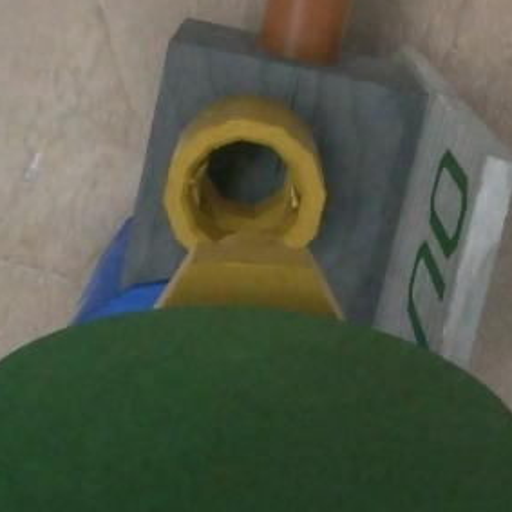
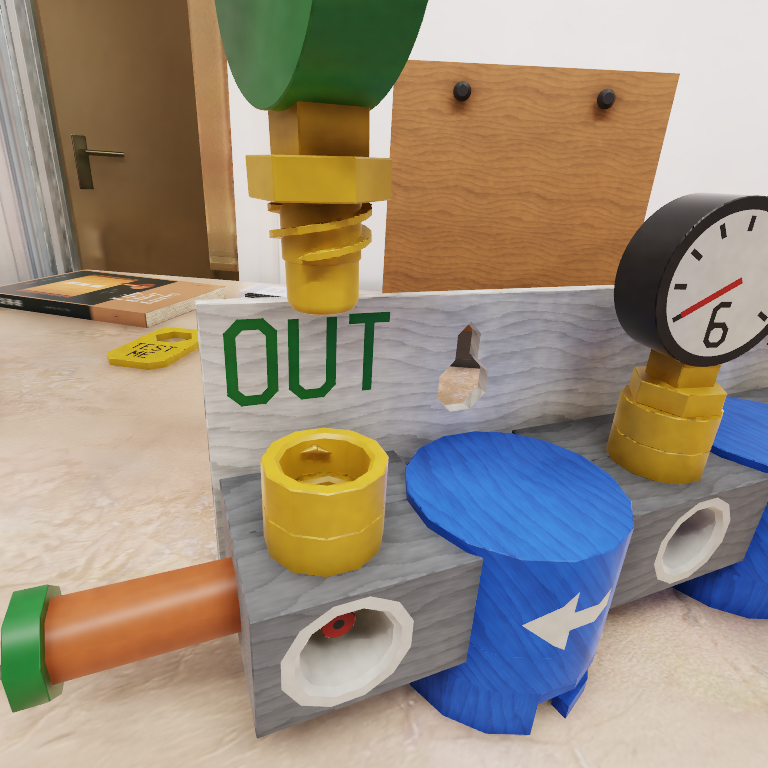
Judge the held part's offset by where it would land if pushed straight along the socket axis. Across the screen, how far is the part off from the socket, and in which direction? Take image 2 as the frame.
0.8 mm to the left

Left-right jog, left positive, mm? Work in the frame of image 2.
-0.8 mm

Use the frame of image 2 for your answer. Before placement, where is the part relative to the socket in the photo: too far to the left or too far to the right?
It's too far to the left.

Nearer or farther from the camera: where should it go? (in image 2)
nearer

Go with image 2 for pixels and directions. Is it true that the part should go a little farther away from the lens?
No

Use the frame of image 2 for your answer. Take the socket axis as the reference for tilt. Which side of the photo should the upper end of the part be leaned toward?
The right.

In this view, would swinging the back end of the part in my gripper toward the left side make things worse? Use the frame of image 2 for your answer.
Yes

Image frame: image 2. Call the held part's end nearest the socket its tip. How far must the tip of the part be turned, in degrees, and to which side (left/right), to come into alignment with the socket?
2 degrees, left
